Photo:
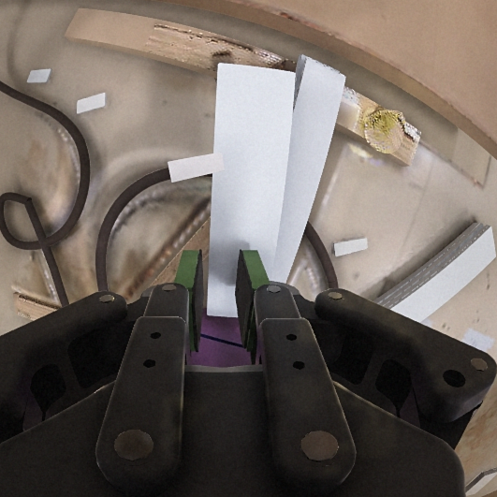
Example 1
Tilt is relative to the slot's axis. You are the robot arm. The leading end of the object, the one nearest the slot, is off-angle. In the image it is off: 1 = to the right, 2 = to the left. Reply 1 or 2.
1

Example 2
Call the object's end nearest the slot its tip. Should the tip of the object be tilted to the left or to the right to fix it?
The tip should be tilted to the left.

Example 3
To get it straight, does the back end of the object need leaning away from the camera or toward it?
Away from the camera

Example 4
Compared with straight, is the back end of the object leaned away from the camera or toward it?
Toward the camera

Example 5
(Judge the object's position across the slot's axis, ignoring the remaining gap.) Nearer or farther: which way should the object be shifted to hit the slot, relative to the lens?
Nearer

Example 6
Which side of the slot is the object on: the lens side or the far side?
the far side

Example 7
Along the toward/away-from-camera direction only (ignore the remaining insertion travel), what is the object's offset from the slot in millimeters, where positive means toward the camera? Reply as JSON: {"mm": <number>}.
{"mm": -14}
